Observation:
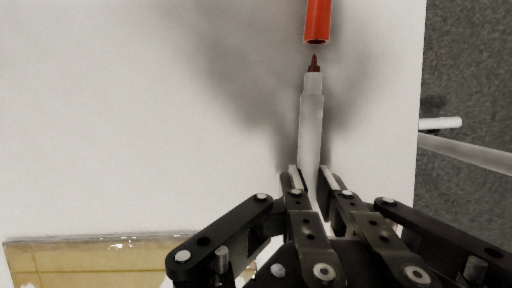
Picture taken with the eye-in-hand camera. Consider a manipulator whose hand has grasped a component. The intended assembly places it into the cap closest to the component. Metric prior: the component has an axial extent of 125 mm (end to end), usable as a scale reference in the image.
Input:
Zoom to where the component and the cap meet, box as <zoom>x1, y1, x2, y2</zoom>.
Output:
<zoom>270, 10, 370, 110</zoom>
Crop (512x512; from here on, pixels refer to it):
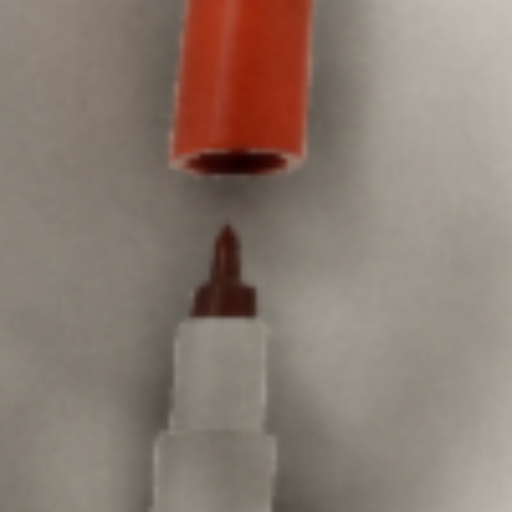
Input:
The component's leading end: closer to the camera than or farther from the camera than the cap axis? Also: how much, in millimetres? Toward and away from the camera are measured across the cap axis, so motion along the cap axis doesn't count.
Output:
Hard to tell from this view: somewhere between 8.0 mm closer and 4.0 mm farther. I'd look again from closer, or from another side.
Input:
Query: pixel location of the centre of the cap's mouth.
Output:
(235, 163)
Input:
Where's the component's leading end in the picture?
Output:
(228, 223)
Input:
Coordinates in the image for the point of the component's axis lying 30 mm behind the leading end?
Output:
(213, 466)
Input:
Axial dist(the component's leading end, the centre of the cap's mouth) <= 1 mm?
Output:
no
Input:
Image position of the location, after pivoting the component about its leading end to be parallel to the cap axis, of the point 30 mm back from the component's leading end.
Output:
(208, 466)
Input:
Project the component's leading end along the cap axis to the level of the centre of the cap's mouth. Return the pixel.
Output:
(233, 163)
